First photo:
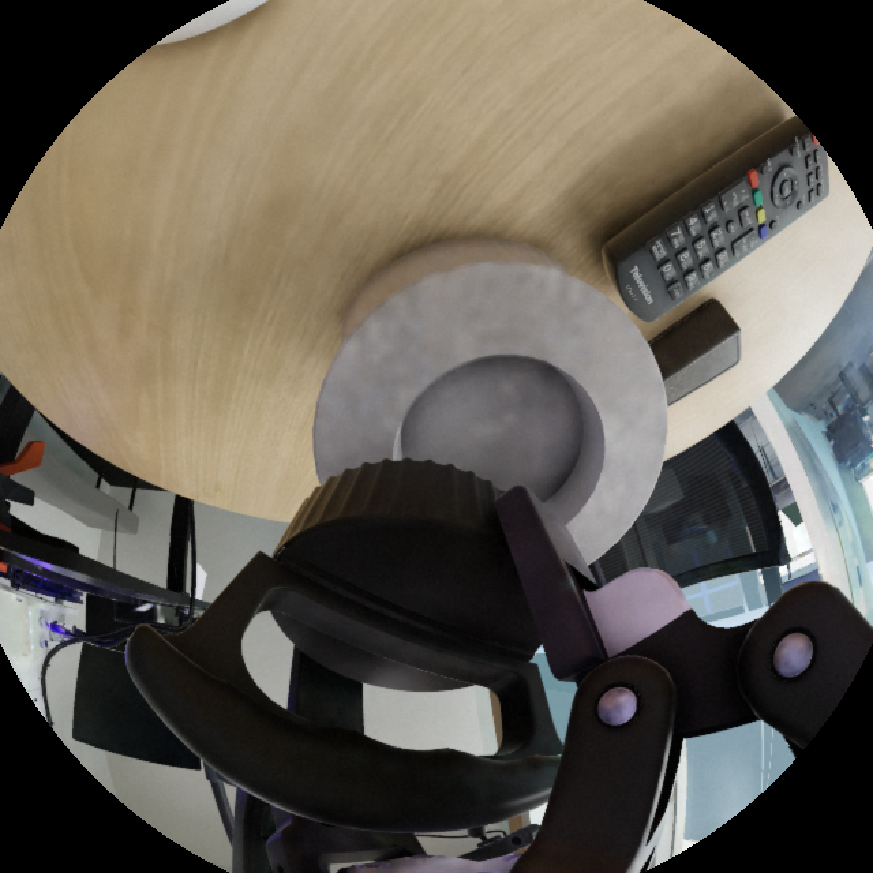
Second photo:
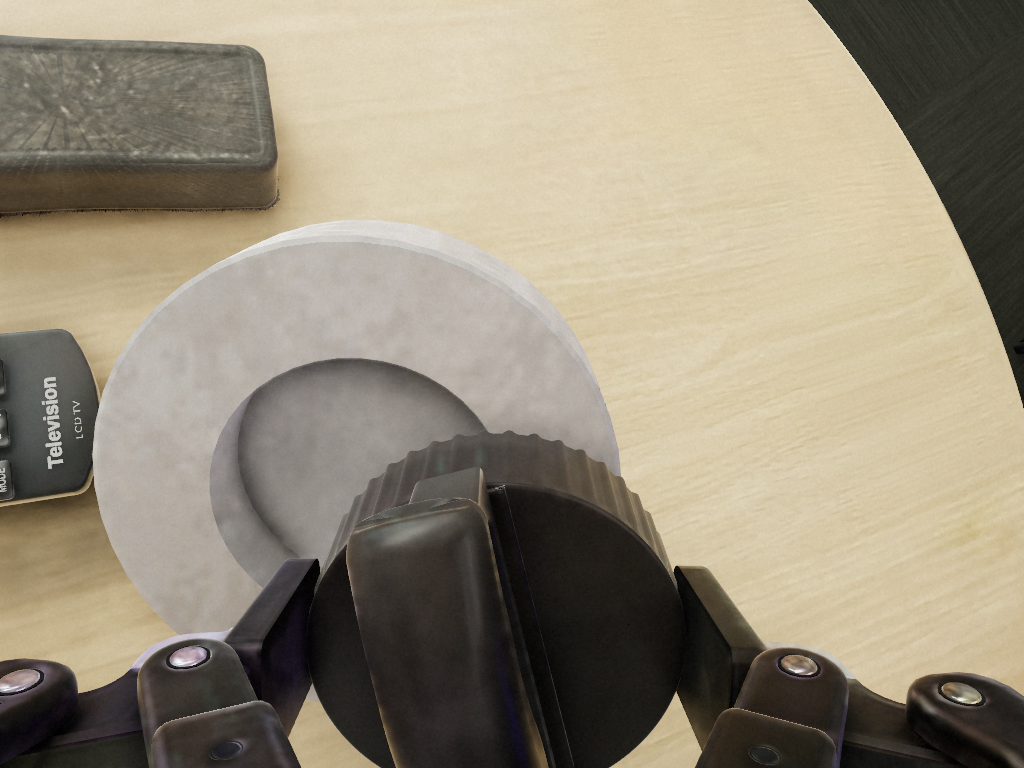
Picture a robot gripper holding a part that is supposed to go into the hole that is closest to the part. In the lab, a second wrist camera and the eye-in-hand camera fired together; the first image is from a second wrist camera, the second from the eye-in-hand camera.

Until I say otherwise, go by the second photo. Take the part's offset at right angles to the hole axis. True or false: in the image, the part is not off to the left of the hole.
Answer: True
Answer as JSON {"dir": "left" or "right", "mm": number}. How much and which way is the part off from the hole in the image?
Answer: {"dir": "right", "mm": 33}
